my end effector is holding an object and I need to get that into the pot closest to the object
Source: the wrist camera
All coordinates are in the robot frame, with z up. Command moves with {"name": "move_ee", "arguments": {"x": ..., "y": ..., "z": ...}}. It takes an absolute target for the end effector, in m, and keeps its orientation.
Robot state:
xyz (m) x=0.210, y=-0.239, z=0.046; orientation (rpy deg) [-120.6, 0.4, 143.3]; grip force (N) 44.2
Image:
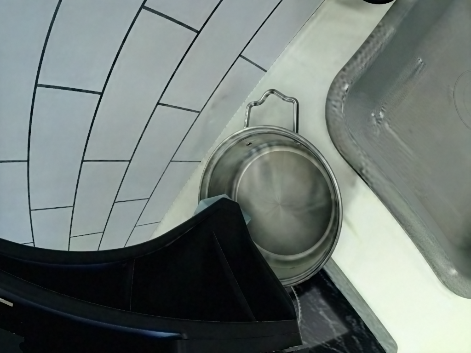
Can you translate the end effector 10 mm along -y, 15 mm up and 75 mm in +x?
{"name": "move_ee", "arguments": {"x": 0.285, "y": -0.249, "z": 0.061}}
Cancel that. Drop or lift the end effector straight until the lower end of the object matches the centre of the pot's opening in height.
{"name": "move_ee", "arguments": {"x": 0.210, "y": -0.239, "z": 0.044}}
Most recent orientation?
[-120.6, 0.4, 143.3]
